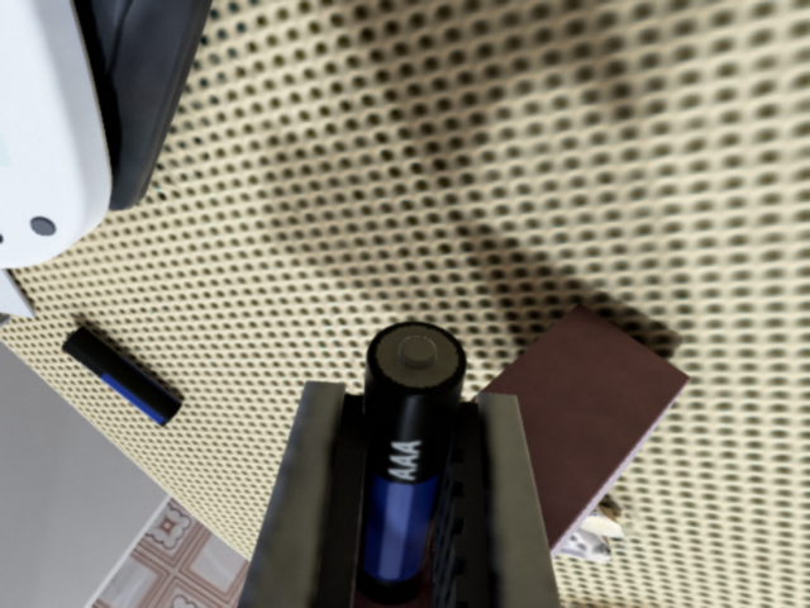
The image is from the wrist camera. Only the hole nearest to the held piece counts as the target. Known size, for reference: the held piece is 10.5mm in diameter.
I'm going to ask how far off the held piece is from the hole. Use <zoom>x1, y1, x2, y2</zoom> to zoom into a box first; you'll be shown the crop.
<zoom>280, 348, 540, 608</zoom>
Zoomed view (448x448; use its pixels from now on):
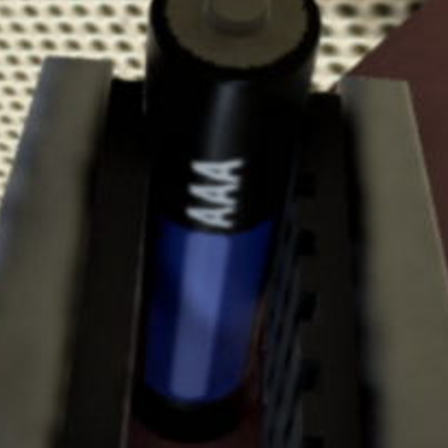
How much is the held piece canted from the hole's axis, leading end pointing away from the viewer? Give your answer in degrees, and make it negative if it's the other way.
-1
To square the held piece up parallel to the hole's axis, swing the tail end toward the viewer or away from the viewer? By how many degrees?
toward, 1°
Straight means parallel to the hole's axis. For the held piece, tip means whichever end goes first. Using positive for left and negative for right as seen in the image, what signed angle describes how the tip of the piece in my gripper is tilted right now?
-4°
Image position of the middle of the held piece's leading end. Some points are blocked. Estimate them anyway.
(190, 353)
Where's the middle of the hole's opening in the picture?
(189, 369)
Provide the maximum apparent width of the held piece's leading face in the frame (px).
125 px
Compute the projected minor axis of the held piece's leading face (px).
118 px
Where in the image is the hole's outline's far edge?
(208, 304)
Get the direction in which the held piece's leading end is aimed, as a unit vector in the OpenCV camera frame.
[-0.08, 0.72, 0.69]
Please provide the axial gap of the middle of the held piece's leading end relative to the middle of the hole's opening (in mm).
3 mm
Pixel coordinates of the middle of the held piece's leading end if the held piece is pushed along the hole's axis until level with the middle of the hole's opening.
(186, 367)
